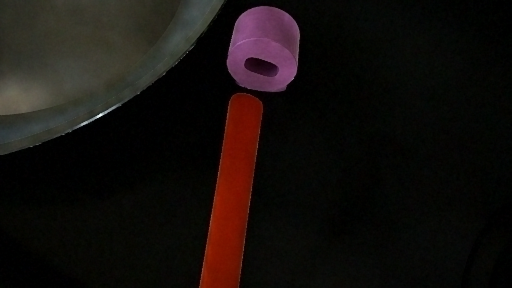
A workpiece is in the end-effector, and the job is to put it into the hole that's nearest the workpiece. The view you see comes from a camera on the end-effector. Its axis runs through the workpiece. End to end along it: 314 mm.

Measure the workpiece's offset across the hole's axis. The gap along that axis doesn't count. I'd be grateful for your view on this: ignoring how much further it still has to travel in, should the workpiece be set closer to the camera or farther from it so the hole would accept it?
closer
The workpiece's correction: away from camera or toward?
Toward the camera.
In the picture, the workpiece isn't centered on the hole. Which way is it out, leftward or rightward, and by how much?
Leftward, 5 mm
